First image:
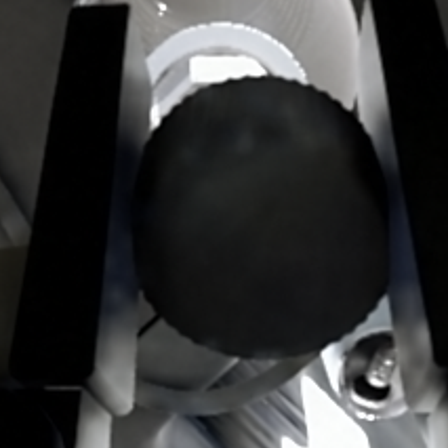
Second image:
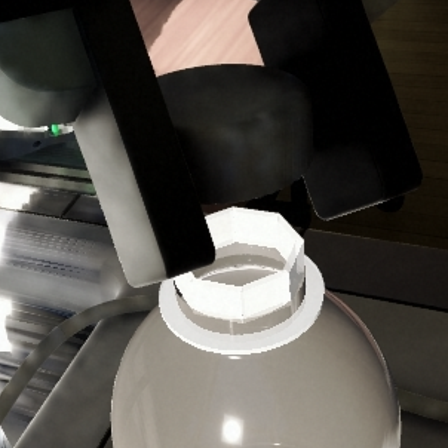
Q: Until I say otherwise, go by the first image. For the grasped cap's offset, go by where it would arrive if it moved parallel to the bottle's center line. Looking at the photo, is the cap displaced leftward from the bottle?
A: No
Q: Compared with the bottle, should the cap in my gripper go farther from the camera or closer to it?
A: It should go farther from the camera.
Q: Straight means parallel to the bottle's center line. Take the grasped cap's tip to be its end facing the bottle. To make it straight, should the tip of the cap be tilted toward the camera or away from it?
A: The tip should be tilted 5° away from the camera.
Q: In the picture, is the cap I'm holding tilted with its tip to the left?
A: No
